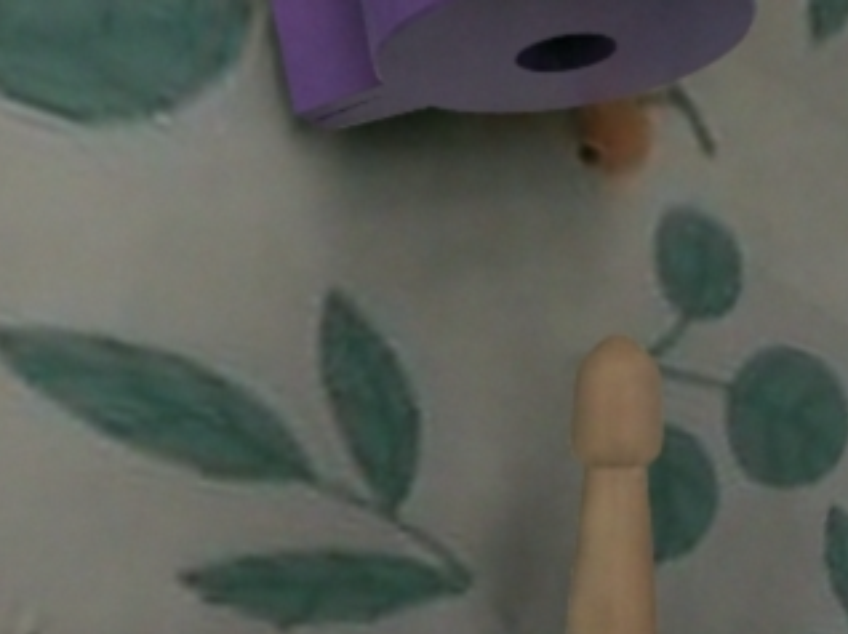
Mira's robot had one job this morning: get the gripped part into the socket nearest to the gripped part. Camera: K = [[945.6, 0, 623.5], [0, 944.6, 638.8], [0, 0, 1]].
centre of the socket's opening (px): (566, 53)
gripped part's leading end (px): (618, 335)
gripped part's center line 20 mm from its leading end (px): (617, 473)
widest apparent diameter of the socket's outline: 103 px
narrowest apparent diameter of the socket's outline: 36 px
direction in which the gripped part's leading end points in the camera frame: [0.01, -0.97, -0.26]
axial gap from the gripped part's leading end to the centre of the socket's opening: 40 mm
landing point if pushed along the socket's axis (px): (576, 25)
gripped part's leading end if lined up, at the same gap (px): (606, 340)
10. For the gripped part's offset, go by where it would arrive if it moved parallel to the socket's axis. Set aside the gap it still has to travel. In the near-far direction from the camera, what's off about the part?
It's too near the camera.
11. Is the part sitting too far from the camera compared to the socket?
No
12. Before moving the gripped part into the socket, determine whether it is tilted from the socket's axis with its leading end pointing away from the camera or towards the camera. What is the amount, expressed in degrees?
0.0°
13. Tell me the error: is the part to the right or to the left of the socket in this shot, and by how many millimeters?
To the right, 2 millimeters
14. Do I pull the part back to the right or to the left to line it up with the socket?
left
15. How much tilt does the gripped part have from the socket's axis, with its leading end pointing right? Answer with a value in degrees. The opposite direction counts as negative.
8.4
